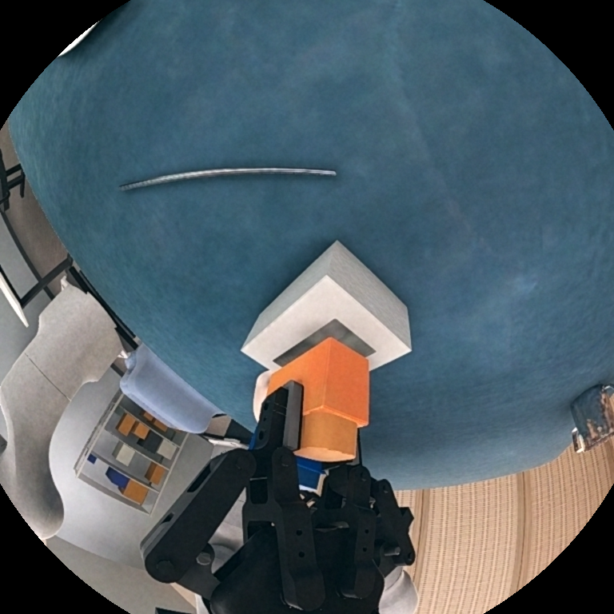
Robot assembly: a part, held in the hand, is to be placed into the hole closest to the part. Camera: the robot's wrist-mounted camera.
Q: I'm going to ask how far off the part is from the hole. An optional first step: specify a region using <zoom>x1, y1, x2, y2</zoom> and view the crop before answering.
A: <zoom>280, 280, 520, 520</zoom>
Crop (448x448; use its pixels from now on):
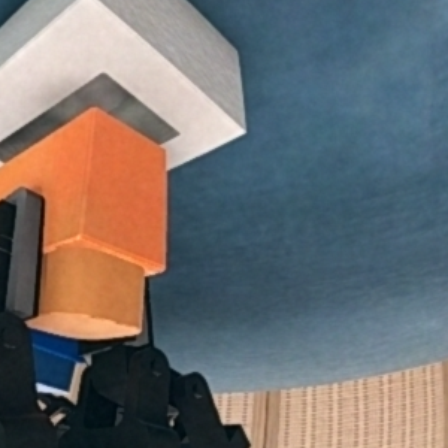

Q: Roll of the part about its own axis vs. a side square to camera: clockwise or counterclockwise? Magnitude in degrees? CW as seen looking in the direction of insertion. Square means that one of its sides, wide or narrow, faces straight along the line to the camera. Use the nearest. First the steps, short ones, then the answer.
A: Across its leading end, its midline runs from (30, 147) to (101, 183)
Square to the camera, that would run from (22, 159) to (112, 172)
So it's rolled about 35° clockwise
=> 35° clockwise

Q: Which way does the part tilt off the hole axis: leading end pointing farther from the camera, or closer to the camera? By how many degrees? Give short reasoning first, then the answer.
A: If it were straight, the part would be seen about 56° from end-on
It's seen about 59° from end-on
Its tail end leans 59 - 56 = 3° farther from the camera, so its leading end points closer to the camera
=> 3° closer

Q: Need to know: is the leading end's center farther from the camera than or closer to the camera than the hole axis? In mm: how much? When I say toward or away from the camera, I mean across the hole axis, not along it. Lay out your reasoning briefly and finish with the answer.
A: Leading end at (67, 166), hole at (74, 145)
Gap along the axis ≈ 9.7 mm
Pushed straight in, it lands at (73, 144)
Its miss has a component of 0.4 px closer to the camera
Scale that way ≈ 1.71 px/mm
Offset = 0.4 / 1.71 = 0.2 mm
=> 0.2 mm closer

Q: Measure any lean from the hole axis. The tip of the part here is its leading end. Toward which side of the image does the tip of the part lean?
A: Left

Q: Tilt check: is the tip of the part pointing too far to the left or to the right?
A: left

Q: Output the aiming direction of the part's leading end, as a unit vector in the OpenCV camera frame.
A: [0.14, -0.69, 0.71]
